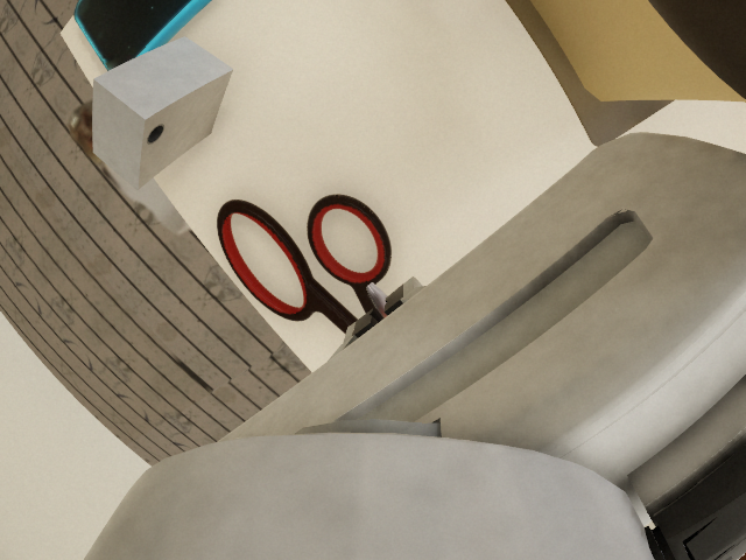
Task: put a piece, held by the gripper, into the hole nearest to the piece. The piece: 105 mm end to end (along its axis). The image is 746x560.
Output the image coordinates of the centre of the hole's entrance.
(155, 134)
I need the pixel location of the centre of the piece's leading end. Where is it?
(368, 284)
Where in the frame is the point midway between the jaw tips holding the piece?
(393, 313)
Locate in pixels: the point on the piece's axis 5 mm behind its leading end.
(376, 294)
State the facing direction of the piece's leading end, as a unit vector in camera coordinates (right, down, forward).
[-0.62, -0.78, 0.06]
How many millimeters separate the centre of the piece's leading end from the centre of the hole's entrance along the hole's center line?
116.0 mm
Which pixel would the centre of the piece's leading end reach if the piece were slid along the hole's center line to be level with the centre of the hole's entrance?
(159, 124)
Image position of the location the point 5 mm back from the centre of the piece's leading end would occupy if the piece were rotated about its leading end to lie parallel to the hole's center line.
(378, 291)
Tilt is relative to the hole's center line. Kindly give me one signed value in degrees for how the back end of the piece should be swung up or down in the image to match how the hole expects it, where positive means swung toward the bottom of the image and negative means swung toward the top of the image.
-14.4°
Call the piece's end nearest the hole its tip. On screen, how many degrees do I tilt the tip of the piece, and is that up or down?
14.4°, down
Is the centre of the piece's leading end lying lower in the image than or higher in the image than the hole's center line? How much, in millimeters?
higher, 4.5 mm
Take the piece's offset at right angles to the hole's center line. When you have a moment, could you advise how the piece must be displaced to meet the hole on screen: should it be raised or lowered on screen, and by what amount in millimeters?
Lowered, 4.5 mm
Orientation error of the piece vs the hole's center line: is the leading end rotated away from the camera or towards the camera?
away
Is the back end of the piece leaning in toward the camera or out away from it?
toward
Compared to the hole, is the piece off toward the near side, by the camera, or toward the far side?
Toward the near side, 2.6 mm.
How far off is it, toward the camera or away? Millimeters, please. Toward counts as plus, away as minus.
+2.6 mm
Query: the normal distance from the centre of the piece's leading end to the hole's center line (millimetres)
5.2 mm
